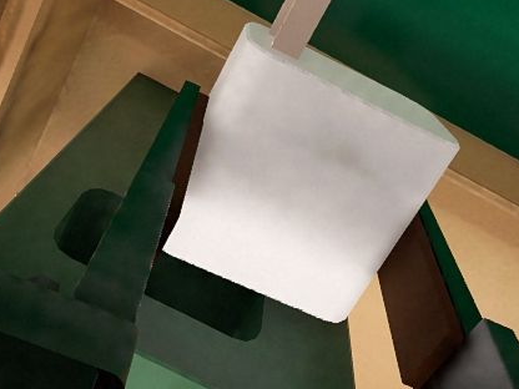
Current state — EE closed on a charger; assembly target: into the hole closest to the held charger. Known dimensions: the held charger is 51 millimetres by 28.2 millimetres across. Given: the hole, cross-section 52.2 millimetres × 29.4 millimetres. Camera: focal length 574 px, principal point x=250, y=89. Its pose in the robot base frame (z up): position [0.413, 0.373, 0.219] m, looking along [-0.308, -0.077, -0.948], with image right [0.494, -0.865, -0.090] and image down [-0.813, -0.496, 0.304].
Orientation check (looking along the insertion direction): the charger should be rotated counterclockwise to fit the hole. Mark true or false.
False

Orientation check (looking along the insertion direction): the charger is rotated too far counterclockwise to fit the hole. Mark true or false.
True

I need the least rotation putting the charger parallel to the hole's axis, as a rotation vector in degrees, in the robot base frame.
[0, -3, -1]

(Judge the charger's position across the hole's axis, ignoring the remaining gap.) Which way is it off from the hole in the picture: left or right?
Right

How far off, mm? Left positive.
-16.0 mm

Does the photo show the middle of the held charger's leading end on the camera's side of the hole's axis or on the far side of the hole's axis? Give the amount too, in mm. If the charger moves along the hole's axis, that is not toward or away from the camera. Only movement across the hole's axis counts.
far side, 6.3 mm

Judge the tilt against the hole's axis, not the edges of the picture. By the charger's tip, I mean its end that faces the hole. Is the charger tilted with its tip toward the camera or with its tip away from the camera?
It's tilted 3° with its tip toward the camera.

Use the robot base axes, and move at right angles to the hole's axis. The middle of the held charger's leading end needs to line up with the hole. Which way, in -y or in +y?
+y

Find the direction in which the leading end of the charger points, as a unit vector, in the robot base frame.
[-1.00, -0.05, 0.05]

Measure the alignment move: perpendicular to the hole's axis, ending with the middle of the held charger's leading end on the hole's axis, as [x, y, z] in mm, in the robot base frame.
[-0.6, 16.8, 3.7]

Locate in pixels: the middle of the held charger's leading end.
x=248, y=254

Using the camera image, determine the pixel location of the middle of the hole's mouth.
x=167, y=258

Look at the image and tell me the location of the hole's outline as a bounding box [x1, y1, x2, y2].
[42, 181, 267, 351]

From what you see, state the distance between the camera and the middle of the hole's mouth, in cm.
14.5 cm

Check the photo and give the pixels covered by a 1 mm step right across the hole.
4.2

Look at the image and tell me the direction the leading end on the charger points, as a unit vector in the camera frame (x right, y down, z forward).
[-0.46, 0.85, 0.26]

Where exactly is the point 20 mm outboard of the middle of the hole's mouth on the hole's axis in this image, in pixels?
x=204, y=194

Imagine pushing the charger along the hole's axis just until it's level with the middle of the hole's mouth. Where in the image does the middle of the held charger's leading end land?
x=231, y=280

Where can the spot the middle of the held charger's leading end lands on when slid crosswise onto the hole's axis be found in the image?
x=183, y=231
